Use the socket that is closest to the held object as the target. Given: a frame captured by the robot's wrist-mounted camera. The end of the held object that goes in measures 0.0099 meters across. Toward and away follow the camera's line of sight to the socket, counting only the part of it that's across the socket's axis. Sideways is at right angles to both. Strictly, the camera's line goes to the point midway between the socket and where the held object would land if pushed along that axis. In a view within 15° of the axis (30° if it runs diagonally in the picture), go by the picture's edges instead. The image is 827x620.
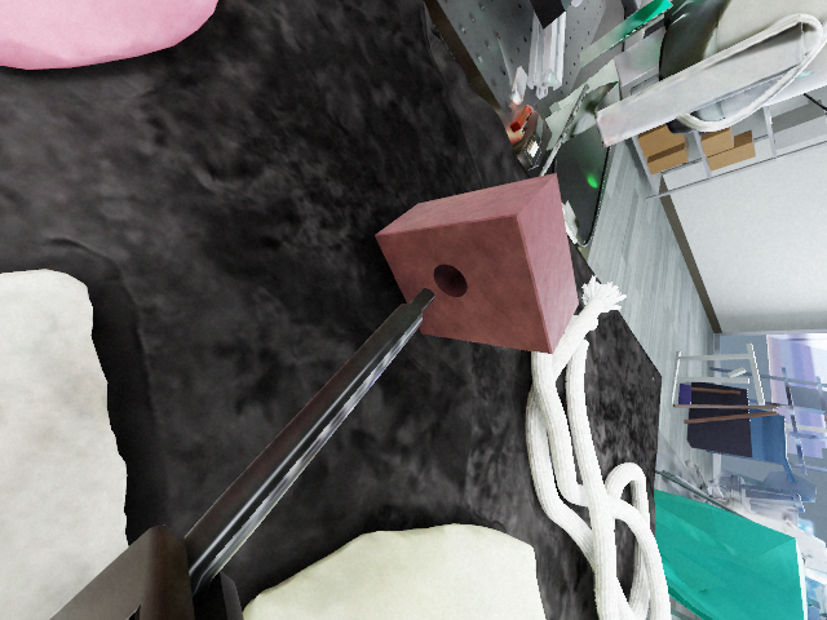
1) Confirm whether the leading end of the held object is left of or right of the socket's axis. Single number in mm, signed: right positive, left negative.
-3
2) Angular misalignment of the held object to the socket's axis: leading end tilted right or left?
left
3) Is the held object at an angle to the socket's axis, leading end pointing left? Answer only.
yes
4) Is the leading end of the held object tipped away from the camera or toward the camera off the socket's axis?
away
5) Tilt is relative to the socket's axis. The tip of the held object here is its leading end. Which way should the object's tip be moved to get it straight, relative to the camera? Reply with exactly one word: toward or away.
toward
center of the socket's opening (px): (449, 281)
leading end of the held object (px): (427, 294)
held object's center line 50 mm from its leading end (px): (341, 393)
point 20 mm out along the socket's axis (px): (421, 311)
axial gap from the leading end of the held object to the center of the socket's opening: 13 mm
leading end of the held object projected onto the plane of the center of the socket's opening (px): (446, 276)
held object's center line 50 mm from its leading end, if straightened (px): (331, 393)
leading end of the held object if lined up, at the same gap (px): (431, 300)
